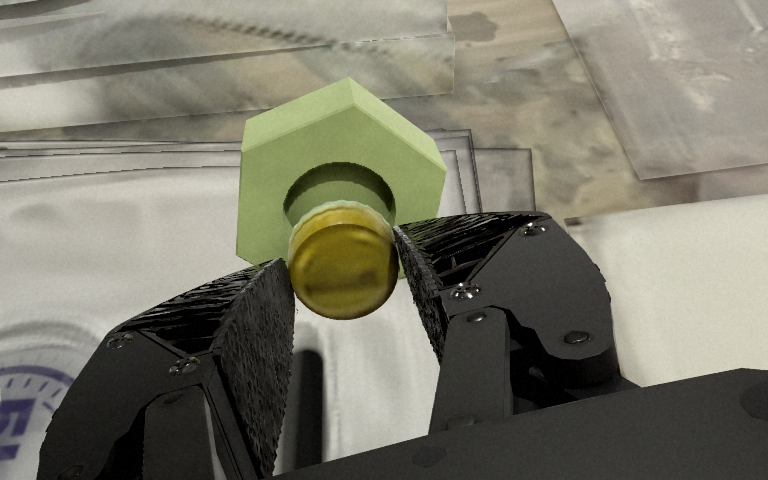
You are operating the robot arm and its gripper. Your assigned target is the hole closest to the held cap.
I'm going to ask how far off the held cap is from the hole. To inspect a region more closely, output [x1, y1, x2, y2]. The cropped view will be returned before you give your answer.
[250, 100, 460, 310]
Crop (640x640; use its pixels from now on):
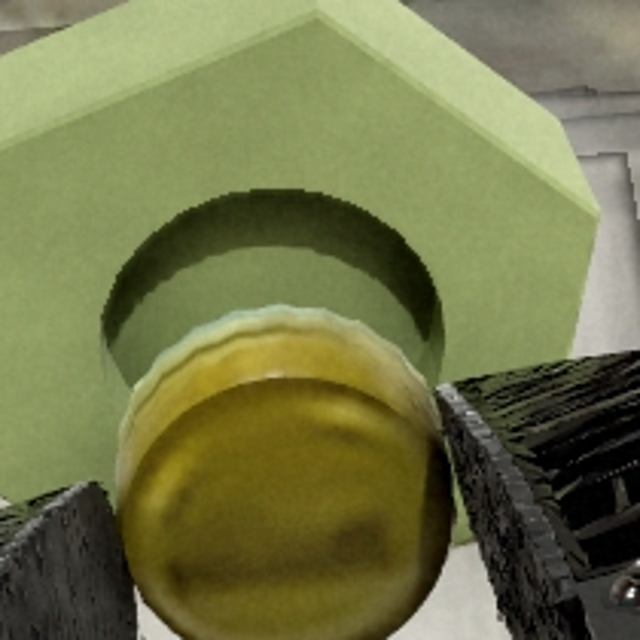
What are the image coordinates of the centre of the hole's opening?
[273, 347]
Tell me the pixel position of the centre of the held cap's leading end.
[281, 458]
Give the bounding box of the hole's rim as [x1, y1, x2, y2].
[98, 187, 446, 494]
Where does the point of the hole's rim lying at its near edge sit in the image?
[255, 188]
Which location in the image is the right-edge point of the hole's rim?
[445, 327]
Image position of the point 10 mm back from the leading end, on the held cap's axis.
[286, 509]
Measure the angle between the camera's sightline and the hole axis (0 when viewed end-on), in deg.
28°
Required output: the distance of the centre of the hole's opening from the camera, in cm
19.5 cm
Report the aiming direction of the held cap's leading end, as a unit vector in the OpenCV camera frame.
[-0.10, -0.41, 0.91]
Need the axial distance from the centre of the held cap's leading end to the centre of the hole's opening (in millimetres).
17.3 mm
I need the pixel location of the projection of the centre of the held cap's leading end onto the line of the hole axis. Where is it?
[284, 442]
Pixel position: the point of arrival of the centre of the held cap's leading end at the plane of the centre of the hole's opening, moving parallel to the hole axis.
[270, 362]
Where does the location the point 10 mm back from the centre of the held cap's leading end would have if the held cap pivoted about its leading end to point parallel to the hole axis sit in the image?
[288, 520]
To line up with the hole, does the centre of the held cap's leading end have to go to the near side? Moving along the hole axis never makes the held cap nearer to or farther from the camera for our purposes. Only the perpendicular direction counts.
yes
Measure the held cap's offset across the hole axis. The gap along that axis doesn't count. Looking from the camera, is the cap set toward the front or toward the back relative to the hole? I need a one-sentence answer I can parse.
It is set toward the back.
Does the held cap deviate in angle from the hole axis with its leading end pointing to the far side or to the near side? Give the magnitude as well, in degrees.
far side, 6°
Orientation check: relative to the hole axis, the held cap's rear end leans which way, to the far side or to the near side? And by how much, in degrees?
near side, 6°
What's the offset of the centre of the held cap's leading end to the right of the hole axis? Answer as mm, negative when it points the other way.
-0.4
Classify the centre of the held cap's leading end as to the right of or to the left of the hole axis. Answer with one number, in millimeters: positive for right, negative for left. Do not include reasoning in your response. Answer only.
-0.4
